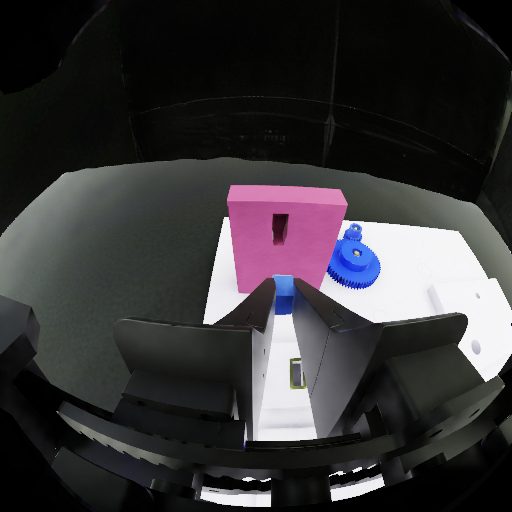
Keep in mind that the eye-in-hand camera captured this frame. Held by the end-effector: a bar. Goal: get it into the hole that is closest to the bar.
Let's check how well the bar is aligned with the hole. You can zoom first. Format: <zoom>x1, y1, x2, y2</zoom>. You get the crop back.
<zoom>180, 190, 350, 360</zoom>
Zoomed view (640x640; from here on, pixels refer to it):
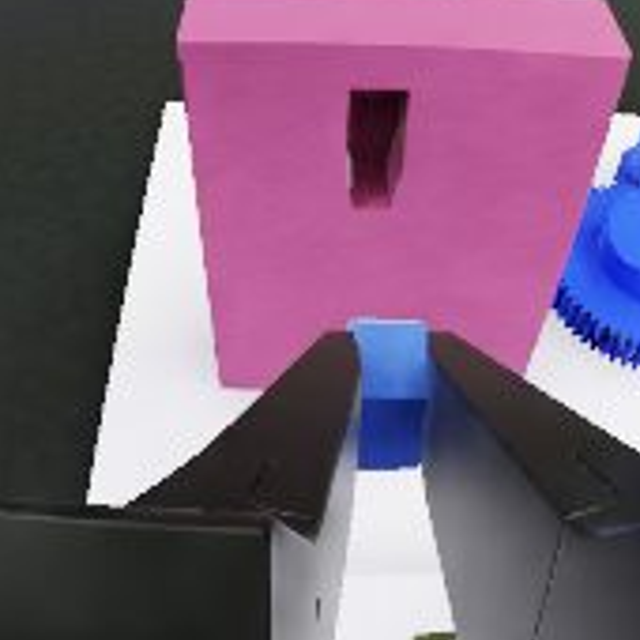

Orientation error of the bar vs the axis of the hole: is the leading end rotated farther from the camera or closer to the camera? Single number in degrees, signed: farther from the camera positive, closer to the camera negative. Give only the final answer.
-16.2

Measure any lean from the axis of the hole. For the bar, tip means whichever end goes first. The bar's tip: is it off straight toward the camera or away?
Toward, by 16.2°.

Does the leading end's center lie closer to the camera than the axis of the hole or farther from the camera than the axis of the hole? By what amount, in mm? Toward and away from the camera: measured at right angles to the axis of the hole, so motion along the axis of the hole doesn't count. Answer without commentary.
0 mm

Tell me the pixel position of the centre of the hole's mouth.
[375, 152]

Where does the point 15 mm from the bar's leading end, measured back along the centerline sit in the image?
[384, 419]

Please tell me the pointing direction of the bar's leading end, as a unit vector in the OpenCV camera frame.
[0.02, -0.90, 0.44]

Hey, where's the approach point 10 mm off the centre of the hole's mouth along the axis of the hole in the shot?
[377, 193]

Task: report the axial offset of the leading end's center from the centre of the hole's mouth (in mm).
35

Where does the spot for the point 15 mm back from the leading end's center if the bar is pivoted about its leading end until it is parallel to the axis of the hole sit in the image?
[385, 406]

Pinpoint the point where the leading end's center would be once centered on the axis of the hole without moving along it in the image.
[383, 316]

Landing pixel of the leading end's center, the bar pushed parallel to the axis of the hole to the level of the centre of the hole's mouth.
[374, 153]
